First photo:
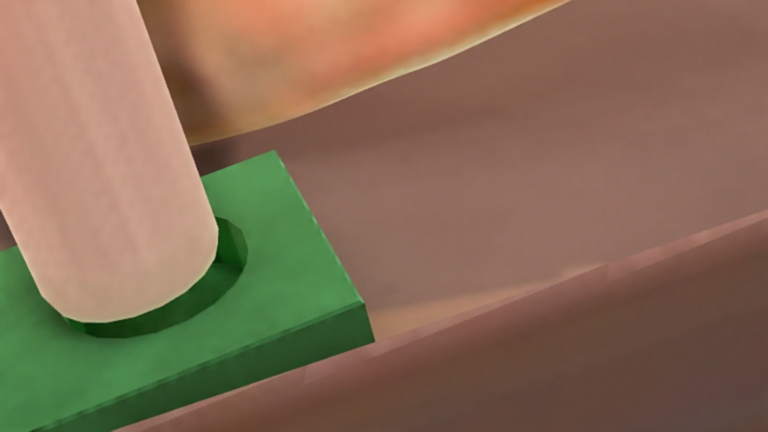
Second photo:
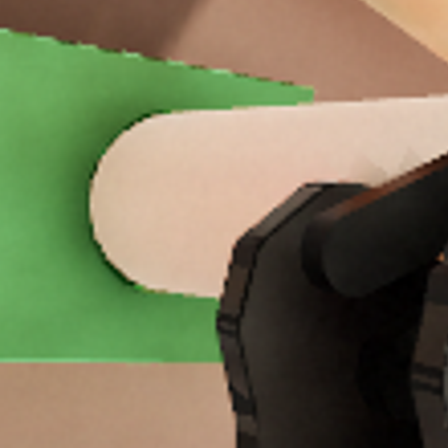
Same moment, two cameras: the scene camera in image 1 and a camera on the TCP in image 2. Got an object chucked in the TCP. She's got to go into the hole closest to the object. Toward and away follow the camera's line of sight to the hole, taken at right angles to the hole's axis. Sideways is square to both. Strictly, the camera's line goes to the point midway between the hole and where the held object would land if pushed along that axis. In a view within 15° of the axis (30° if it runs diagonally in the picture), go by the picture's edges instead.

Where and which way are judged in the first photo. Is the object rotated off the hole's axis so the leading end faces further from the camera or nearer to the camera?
nearer

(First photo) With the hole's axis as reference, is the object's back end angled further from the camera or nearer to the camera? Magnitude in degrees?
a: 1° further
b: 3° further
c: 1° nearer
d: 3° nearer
b
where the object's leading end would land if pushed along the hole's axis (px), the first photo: [138, 278]
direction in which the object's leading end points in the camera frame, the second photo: [-0.63, 0.05, 0.77]
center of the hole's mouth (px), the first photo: [153, 272]
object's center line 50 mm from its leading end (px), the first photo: [37, 34]
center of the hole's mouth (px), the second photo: [172, 201]
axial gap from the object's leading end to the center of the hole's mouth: 2.5 mm
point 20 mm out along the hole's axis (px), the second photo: [232, 209]
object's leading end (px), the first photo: [134, 268]
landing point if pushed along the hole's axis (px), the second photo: [158, 200]
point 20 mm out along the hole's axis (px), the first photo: [120, 189]
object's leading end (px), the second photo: [165, 201]
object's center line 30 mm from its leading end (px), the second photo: [261, 205]
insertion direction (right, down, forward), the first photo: [0.20, 0.79, 0.59]

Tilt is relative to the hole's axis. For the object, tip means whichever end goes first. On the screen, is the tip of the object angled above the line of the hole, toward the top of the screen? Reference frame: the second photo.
No

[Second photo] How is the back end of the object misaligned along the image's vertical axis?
Tilted up
